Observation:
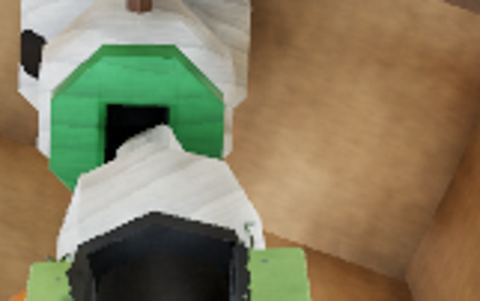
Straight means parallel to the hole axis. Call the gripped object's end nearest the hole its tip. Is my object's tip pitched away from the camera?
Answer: No.
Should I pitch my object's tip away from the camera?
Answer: Yes.
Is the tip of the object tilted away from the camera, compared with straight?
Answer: No
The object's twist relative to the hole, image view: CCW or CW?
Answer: CCW
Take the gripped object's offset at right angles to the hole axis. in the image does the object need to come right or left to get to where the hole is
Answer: left
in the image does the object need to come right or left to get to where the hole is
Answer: left
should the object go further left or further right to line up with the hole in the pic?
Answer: further left
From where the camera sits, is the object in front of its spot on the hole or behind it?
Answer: in front
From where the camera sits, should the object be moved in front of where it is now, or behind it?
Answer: behind
